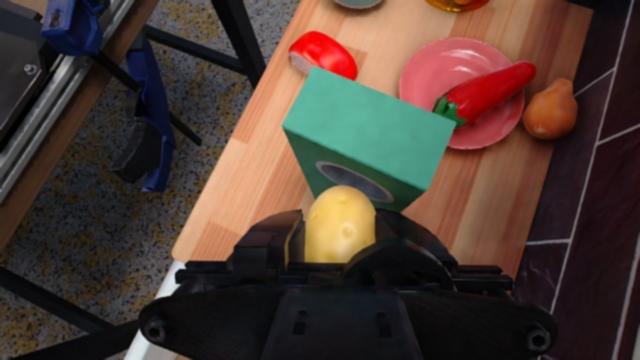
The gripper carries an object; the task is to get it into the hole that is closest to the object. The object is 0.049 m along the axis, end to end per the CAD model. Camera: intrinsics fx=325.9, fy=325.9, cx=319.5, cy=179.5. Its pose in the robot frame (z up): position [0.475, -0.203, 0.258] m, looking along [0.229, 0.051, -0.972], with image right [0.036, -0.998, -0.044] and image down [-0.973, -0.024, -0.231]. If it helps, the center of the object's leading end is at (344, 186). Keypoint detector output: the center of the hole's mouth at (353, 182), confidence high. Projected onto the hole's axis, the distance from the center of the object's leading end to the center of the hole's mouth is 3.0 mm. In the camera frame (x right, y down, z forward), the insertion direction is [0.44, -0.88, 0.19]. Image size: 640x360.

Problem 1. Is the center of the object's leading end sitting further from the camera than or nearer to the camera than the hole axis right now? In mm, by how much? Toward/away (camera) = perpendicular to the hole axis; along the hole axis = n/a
further, 0.9 mm
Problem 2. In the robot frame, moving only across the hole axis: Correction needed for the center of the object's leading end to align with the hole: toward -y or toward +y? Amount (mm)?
-y, 2.9 mm
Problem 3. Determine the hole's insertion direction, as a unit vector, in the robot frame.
[0.91, -0.41, 0.00]
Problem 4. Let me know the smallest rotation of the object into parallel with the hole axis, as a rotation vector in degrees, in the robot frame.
[0, -1, -22]
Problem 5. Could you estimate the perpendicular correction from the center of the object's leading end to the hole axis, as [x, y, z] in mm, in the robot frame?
[-1.3, -2.9, 0.7]
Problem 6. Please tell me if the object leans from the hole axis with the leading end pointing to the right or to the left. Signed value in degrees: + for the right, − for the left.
-22
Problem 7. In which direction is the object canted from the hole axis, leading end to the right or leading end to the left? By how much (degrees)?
left, 22 deg
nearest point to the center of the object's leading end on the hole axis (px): (350, 188)
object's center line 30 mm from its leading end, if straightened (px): (313, 248)
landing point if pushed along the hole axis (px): (347, 180)
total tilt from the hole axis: 22 deg
